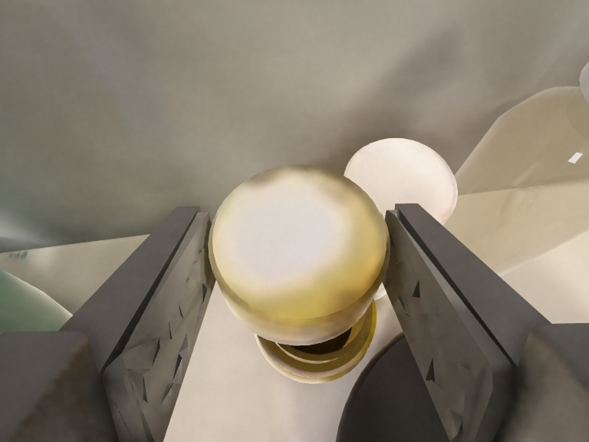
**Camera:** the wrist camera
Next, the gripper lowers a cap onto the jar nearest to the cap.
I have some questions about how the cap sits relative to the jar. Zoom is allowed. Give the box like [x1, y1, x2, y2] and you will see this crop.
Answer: [170, 130, 470, 430]
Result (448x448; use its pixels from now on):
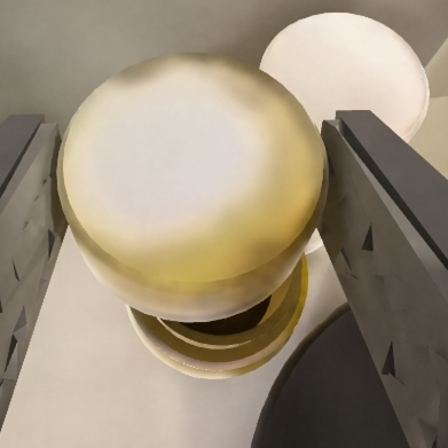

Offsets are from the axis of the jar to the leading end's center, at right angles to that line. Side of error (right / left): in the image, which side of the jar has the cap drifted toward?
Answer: Left

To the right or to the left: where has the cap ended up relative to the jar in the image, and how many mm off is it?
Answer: To the left, 4 mm

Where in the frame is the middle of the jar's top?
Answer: [218, 256]

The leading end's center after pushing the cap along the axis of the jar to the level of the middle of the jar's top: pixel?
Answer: [191, 230]

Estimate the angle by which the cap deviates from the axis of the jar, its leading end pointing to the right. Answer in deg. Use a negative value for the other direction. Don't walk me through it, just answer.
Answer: -1

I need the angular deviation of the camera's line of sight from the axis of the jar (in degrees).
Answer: 12 deg

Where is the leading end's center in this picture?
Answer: [191, 203]

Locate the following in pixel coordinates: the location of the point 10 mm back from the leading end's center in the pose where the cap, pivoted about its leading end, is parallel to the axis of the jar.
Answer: [191, 178]

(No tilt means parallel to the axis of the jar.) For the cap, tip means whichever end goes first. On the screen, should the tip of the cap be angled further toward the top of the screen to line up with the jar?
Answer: Yes

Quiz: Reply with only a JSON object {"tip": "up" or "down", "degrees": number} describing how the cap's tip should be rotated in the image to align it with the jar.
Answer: {"tip": "up", "degrees": 6}

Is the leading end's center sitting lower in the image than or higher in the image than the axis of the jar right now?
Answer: Higher

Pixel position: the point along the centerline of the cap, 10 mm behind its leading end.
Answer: [192, 170]

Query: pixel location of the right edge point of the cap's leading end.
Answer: [307, 203]

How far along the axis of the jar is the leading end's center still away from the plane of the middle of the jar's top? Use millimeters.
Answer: Can't tell exactly from nearly end-on: probably 10 to 21 mm. A side view would settle it.

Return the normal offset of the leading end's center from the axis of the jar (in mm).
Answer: 6 mm

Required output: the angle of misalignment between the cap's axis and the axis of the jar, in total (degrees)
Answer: 6 deg
